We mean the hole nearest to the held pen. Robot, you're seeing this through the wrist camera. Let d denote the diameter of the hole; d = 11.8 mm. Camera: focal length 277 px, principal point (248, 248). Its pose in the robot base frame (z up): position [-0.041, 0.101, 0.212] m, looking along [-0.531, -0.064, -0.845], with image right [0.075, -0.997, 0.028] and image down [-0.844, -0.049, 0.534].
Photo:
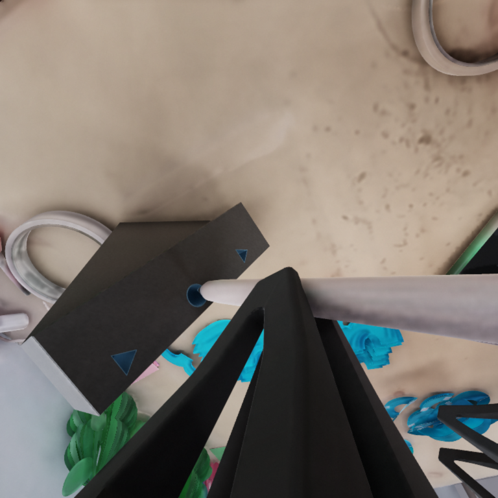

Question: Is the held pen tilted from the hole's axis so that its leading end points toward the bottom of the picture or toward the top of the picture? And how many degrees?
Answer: 9 degrees up
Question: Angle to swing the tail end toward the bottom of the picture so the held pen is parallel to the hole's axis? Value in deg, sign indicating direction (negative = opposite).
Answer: -9
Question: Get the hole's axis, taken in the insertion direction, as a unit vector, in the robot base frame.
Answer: [-0.68, 0.60, -0.42]
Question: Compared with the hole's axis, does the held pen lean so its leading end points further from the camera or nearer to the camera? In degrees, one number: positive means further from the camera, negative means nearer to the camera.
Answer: 15
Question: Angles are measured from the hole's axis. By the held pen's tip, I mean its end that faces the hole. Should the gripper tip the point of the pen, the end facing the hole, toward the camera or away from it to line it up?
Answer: Toward the camera
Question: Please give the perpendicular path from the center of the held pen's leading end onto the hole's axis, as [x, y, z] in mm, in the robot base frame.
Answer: [-1.6, -0.5, 1.9]
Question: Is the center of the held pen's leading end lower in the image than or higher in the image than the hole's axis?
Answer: Higher
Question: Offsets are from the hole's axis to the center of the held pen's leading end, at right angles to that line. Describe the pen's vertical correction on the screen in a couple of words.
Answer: Move it down
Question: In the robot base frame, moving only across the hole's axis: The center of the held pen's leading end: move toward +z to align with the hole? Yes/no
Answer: Yes
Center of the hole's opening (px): (197, 295)
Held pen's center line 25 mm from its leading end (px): (217, 291)
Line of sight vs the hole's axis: 34 degrees
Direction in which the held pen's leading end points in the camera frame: [-0.52, 0.10, 0.85]
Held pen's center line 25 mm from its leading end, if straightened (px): (225, 278)
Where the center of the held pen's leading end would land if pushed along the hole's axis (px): (196, 290)
